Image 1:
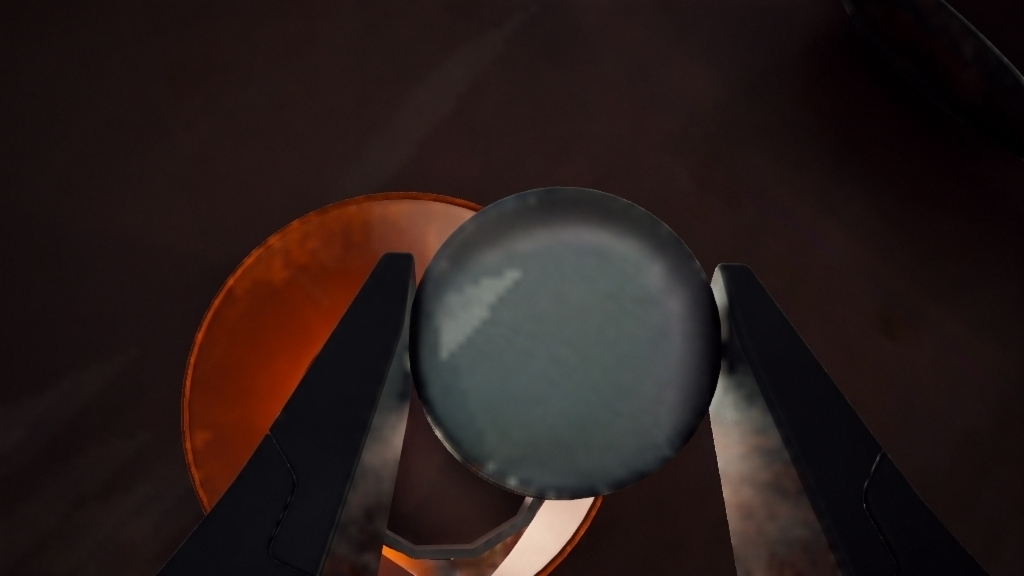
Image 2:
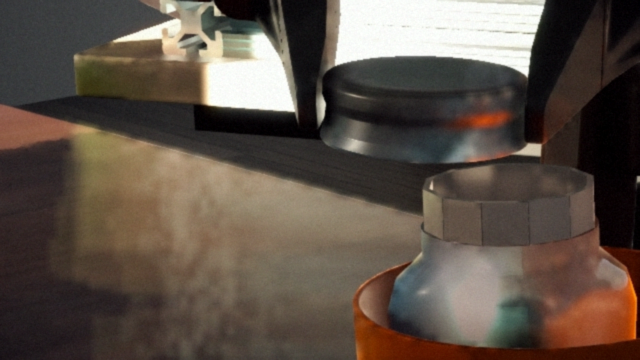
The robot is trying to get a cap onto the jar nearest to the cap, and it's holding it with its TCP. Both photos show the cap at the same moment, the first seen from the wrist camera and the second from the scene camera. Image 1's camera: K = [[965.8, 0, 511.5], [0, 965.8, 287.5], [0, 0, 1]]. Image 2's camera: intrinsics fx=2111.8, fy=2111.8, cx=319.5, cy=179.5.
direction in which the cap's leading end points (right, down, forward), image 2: [-0.01, 0.97, 0.26]
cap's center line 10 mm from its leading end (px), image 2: (425, 89)
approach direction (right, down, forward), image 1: [-0.10, 0.18, 0.98]
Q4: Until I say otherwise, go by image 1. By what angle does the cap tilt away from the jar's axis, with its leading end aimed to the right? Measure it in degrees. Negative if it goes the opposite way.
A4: 4
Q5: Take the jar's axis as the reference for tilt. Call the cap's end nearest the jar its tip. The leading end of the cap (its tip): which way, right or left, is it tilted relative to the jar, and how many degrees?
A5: Right, 4°
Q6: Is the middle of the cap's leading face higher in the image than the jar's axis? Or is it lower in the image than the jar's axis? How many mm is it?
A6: higher, 12 mm
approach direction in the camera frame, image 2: [0.05, 0.97, 0.23]
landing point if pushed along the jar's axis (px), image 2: (426, 197)
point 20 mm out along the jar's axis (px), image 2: (505, 87)
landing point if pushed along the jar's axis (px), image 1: (546, 359)
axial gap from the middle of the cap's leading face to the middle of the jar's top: 12 mm
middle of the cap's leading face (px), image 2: (424, 138)
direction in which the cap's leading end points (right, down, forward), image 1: [-0.04, 0.20, 0.98]
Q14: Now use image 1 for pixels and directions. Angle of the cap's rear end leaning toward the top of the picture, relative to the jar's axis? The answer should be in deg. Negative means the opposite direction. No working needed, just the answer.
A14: 1
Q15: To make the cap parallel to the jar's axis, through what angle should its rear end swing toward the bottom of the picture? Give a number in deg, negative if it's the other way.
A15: 1
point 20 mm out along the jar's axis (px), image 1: (449, 435)
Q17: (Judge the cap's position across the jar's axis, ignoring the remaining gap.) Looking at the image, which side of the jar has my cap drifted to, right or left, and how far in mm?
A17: Right, 16 mm
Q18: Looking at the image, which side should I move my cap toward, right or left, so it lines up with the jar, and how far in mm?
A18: Left, 16 mm
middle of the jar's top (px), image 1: (443, 440)
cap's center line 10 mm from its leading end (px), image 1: (564, 339)
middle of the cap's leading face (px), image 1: (558, 350)
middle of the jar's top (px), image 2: (508, 182)
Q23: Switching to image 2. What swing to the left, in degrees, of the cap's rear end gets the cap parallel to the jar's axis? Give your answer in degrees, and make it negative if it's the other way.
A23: 4
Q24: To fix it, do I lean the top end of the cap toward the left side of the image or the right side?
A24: Left side
